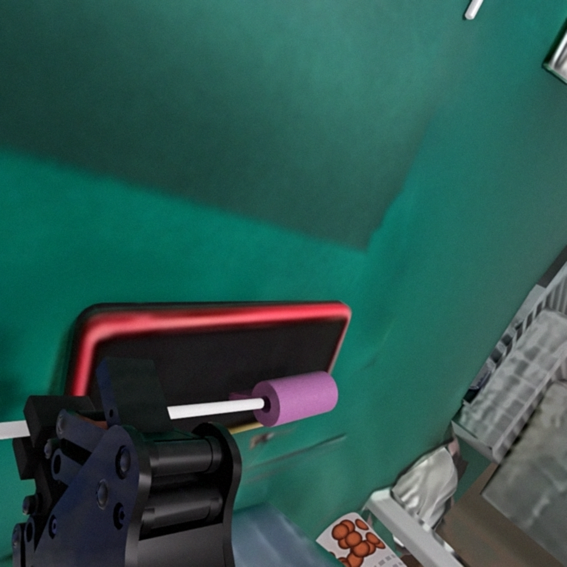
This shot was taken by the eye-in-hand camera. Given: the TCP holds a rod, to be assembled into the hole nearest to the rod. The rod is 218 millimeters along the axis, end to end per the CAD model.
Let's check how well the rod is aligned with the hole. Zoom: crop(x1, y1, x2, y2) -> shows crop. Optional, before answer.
crop(210, 340, 310, 440)
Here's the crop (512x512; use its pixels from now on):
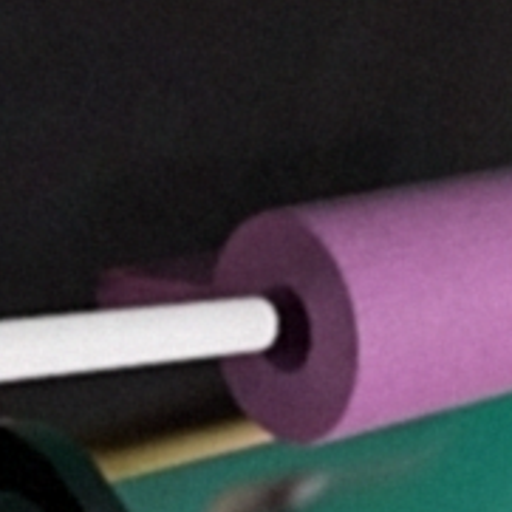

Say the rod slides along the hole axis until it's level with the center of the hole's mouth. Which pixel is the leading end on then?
[279, 319]

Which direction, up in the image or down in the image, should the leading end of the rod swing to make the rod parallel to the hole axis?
Up

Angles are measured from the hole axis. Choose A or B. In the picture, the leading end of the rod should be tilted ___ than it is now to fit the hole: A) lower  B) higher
B

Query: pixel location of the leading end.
[262, 322]

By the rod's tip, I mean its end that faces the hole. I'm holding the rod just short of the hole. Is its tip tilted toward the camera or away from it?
Away from the camera.

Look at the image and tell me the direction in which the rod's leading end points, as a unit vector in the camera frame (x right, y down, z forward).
[0.63, 0.12, 0.77]

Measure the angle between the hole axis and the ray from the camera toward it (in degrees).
51°

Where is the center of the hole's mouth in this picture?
[282, 328]

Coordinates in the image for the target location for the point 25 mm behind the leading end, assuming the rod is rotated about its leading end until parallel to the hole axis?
[44, 371]

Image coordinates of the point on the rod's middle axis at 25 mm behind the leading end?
[71, 343]

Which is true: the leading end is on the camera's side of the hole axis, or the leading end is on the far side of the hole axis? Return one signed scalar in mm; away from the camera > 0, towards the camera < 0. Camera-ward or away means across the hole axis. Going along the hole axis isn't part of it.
0

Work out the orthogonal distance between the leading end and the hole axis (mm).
1 mm
